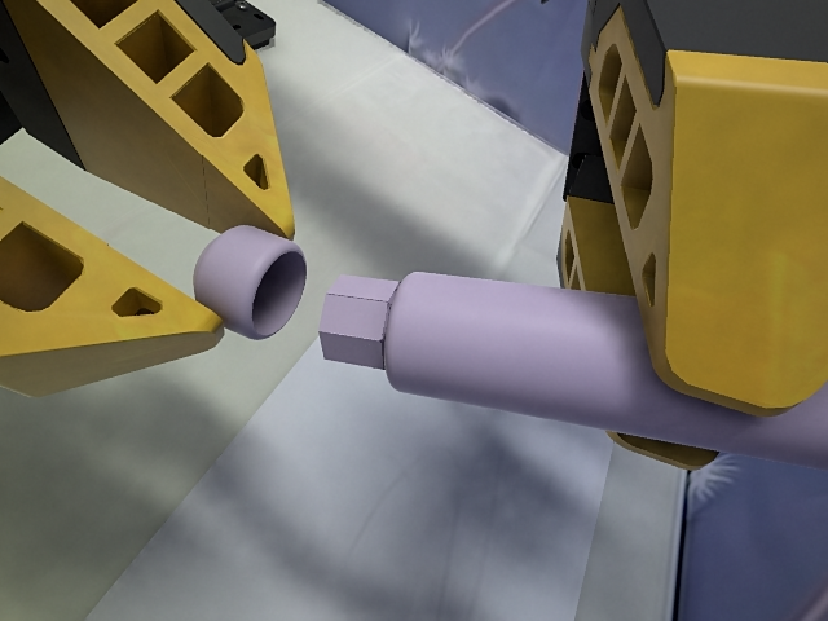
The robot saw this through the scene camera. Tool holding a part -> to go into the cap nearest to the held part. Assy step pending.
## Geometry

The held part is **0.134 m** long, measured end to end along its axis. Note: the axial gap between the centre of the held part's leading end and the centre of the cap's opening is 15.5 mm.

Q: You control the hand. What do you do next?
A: Swing the part's tail end 13° down in the image and 4° farther from the camera, pivoting on its leading end. Move the part 4.8 mm farther from the camera. Then push it straight in.
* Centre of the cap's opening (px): (280, 293)
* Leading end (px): (339, 319)
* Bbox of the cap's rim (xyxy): [251, 250, 305, 335]
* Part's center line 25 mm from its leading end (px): (472, 338)
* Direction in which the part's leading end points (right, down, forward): [-0.96, -0.13, 0.25]
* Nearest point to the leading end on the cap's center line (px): (347, 321)
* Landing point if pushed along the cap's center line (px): (269, 290)
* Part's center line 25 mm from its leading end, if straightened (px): (464, 370)
